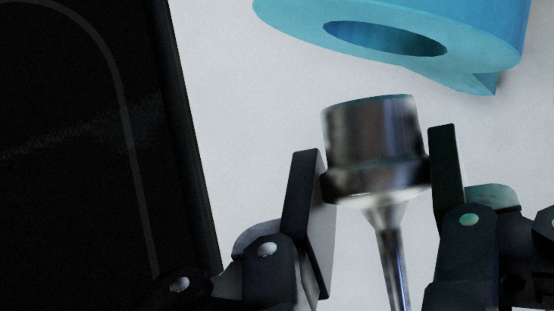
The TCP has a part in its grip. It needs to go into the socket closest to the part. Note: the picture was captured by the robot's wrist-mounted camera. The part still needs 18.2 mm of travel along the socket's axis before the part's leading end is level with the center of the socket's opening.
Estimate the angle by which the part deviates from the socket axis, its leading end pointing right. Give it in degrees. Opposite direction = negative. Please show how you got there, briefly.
Leading end at (367, 102)
50 mm back along its center line: (398, 292)
If it were straight, that would be at (328, 291)
The difference has a component of 69.2 px right
At about 3.88 px/mm, that's 69.2 / 3.88 = 17.8 mm
Its tail end leans asin(17.8 / 50) = 21° that way, so its leading end points left
Answer: -21
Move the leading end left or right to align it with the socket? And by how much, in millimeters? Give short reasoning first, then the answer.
Leading end at (367, 102), socket at (384, 39)
Gap along the axis ≈ 18.2 mm
Pushed straight in, it lands at (380, 37)
Its miss has a component of 4.6 px left
Scale that way ≈ 3.68 px/mm
Offset = 4.6 / 3.68 = 1.2 mm
Answer: Right, 1.2 mm
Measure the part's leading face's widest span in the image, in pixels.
98 px
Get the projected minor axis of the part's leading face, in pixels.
11 px
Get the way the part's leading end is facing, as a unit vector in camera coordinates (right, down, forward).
[-0.16, -0.98, 0.13]
